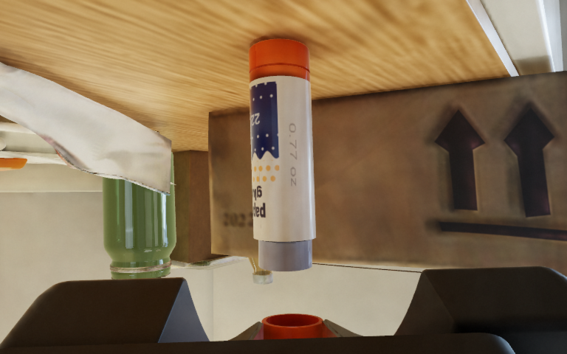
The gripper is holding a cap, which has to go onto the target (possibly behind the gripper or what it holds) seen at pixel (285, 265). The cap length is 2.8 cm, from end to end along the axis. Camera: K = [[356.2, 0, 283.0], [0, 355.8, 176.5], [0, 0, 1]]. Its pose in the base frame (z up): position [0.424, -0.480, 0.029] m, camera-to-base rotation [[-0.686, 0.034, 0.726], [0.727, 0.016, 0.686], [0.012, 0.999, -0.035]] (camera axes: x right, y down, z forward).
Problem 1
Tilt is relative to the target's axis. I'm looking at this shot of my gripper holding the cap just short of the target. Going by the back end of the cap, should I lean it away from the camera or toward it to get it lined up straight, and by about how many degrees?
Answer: Away from the camera, 8°
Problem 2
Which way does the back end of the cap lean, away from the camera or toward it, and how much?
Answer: Toward the camera, 8 degrees.
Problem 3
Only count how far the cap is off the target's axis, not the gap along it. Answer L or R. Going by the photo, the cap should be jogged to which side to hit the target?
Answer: L
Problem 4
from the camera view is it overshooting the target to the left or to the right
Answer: to the right
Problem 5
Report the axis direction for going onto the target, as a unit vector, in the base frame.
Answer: [0.00, 0.00, -1.00]
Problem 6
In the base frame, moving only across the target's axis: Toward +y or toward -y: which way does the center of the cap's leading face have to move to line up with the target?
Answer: -y
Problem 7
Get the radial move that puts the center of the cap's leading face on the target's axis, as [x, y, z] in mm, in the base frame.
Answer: [-5.6, -9.2, 0.0]
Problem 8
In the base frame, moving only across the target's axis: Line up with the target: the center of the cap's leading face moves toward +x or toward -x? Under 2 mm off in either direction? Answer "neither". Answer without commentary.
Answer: -x
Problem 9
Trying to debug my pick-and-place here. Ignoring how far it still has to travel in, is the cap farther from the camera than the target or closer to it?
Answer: Farther
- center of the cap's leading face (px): (292, 319)
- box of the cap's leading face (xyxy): [261, 313, 323, 327]
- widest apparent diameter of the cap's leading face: 62 px
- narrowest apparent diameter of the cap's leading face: 14 px
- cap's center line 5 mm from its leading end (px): (292, 332)
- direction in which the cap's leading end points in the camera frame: [-0.01, -0.99, 0.17]
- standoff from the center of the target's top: 2.6 cm
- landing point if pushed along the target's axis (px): (291, 260)
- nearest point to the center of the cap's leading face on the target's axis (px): (286, 329)
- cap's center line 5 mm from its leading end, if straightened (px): (292, 331)
